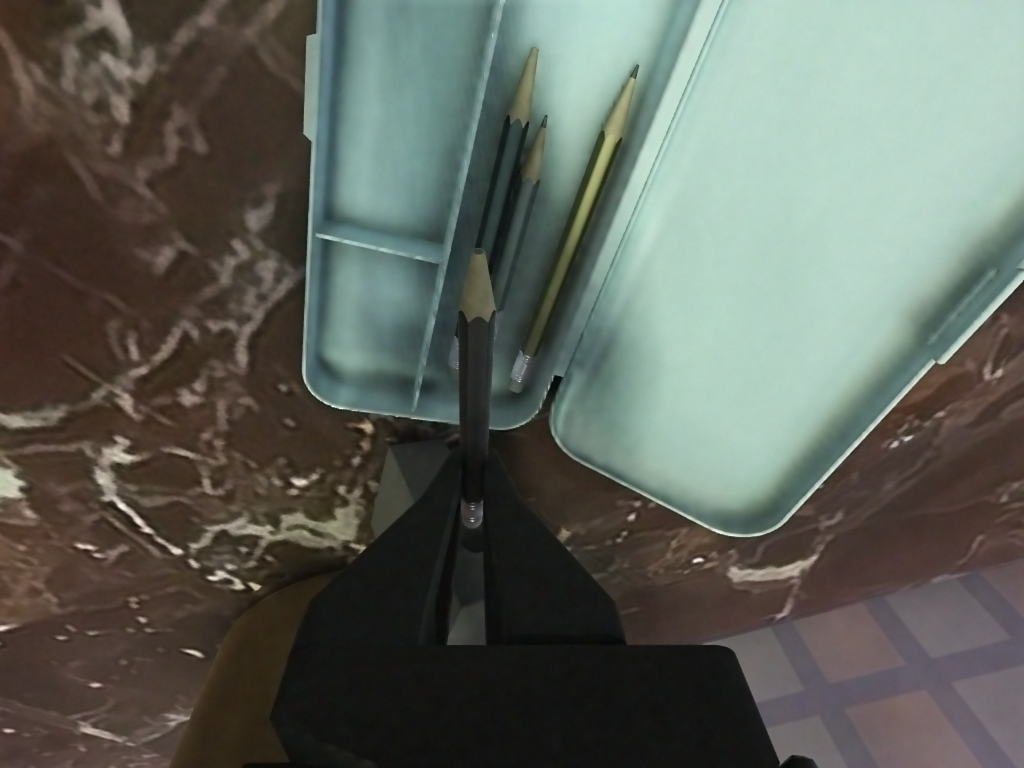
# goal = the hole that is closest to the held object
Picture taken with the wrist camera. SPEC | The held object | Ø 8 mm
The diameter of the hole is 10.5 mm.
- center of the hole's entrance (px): (474, 540)
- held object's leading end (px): (472, 520)
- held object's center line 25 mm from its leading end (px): (473, 482)
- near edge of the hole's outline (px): (469, 551)
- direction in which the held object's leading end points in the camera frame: [-0.07, 0.69, 0.72]
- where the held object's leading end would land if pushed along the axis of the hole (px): (463, 542)

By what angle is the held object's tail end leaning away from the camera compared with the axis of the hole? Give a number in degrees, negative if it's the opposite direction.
-16

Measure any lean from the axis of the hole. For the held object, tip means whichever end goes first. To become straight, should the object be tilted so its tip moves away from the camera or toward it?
It should be tilted so its tip moves toward the camera.

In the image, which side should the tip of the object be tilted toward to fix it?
Left

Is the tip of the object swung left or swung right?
It's swung right.

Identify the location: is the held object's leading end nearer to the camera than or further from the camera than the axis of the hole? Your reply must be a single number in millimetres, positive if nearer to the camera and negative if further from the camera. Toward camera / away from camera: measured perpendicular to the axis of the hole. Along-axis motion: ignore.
2.7
